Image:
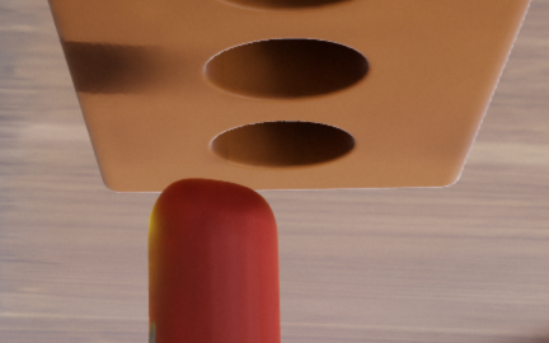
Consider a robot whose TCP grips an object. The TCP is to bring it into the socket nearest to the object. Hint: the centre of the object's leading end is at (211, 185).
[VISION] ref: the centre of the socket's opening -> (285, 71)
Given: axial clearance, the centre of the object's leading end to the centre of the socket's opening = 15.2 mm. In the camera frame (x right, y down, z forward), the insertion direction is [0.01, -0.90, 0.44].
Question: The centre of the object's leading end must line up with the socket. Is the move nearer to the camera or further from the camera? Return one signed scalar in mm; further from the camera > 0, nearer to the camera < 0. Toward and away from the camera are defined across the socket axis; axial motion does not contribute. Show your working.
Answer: Leading end at (211, 185), socket at (285, 71)
Gap along the axis ≈ 15.2 mm
Pushed straight in, it lands at (209, 66)
Its miss has a component of 6.9 px nearer to the camera
Scale that way ≈ 3.14 px/mm
Offset = 6.9 / 3.14 = 2.2 mm
=> 2.2
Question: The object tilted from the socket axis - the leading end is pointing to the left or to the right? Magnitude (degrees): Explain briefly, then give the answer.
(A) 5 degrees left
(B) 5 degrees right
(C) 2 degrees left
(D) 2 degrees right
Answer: Leading end at (211, 185)
10 mm back along its center line: (206, 267)
If it were straight, that would be at (213, 268)
The difference has a component of 7.3 px to the left
At about 8.71 px/mm, that's 7.3 / 8.71 = 0.8 mm
Its tail end leans asin(0.8 / 10) = 5° that way, so its leading end points to the right
=> B
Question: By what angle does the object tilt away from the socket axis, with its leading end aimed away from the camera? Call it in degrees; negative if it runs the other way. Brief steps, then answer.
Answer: Leading end at (211, 185)
10 mm back along its center line: (206, 267)
If it were straight, that would be at (213, 268)
The difference has a component of 0.4 px nearer to the camera
At about 2.31 px/mm, that's 0.4 / 2.31 = 0.2 mm
Its tail end leans asin(0.2 / 10) = 1° that way, so its leading end points further from the camera
=> 1
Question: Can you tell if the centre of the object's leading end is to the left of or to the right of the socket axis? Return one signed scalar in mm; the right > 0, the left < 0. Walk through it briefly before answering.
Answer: Leading end at (211, 185), socket at (285, 71)
Gap along the axis ≈ 15.2 mm
Pushed straight in, it lands at (209, 66)
Its miss has a component of 76.3 px to the left
Scale that way ≈ 8.16 px/mm
Offset = 76.3 / 8.16 = 9.4 mm
=> -9.4
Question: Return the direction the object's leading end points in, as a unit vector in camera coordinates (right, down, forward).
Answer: [0.10, -0.89, 0.44]
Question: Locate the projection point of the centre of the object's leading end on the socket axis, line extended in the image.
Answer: (291, 189)
